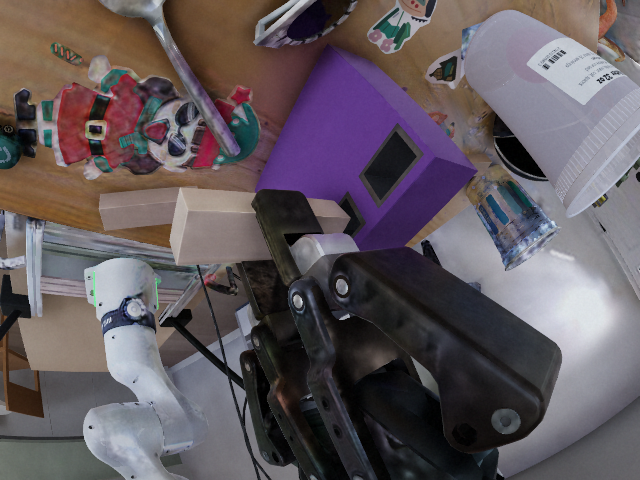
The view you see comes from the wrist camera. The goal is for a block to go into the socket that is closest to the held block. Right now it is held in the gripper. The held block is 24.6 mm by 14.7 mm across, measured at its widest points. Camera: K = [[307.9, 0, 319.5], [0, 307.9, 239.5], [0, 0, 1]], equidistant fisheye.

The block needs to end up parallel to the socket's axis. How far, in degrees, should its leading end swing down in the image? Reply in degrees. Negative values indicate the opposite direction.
-1
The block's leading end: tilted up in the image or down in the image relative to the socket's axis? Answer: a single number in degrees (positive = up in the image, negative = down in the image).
-1
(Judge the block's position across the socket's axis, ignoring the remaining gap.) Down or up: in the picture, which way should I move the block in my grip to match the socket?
up
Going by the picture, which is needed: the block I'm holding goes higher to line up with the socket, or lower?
higher
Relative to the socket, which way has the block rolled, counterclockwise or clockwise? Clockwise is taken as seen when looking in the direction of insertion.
Counterclockwise
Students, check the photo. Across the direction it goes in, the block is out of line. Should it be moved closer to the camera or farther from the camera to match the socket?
Farther
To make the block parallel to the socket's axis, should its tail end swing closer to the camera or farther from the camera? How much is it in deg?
Farther, 6 degrees
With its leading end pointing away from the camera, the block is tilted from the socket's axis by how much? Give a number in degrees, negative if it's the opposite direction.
+6
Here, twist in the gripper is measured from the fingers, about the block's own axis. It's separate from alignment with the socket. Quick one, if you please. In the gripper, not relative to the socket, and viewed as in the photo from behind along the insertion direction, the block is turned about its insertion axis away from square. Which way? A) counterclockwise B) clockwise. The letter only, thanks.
A
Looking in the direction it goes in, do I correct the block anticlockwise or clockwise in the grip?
clockwise
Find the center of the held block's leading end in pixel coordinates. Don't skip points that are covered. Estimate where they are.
(331, 229)
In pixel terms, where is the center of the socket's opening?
(339, 227)
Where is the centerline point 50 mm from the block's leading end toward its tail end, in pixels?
(238, 227)
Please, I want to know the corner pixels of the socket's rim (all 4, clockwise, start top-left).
(346, 197), (360, 224), (333, 256), (322, 230)
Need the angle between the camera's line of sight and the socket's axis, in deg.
51 degrees
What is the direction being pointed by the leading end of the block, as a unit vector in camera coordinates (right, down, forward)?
[0.76, -0.01, 0.66]
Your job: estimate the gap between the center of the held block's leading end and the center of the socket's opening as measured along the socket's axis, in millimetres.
7 mm
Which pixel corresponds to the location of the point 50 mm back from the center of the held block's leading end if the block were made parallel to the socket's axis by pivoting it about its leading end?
(233, 230)
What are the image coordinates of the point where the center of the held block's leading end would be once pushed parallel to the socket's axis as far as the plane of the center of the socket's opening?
(342, 229)
